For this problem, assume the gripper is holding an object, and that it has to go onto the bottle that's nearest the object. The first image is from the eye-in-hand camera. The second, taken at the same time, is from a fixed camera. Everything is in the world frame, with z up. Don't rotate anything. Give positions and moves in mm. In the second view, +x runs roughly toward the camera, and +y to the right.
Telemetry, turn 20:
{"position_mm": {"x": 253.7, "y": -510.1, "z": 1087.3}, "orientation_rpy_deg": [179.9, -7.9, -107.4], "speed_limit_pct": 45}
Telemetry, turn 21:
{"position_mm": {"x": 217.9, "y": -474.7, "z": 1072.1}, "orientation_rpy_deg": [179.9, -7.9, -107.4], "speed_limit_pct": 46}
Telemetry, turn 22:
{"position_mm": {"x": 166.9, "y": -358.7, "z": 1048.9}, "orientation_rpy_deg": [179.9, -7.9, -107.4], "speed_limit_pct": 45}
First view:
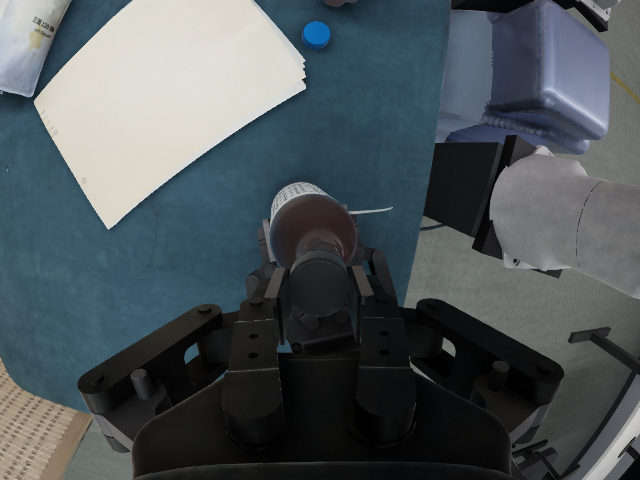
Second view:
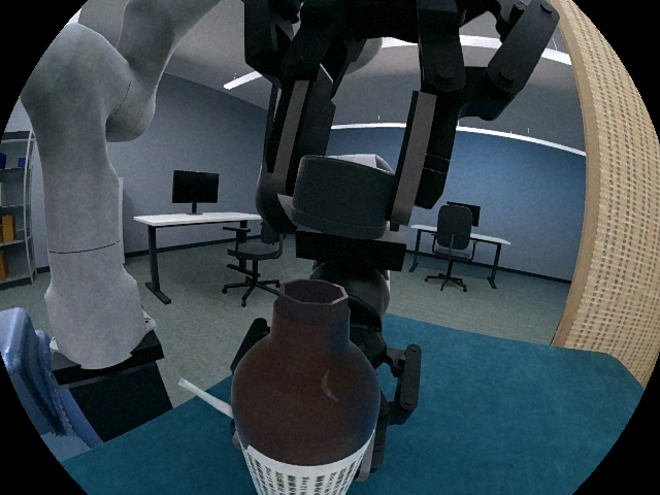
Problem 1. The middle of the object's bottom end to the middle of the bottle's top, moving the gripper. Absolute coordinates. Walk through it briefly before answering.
Now at {"x": 166.9, "y": -358.7, "z": 1048.9}
Move by {"x": -2.0, "y": -6.0, "z": -23.2}
x: 166.9 - 2.0 = 164.9
y: -358.7 - 6.0 = -364.7
z: 1048.9 - 23.2 = 1025.7
Answer: {"x": 164.9, "y": -364.7, "z": 1025.7}
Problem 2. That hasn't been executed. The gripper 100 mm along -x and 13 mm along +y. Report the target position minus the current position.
{"x": -100.0, "y": 13.0, "z": 0.0}
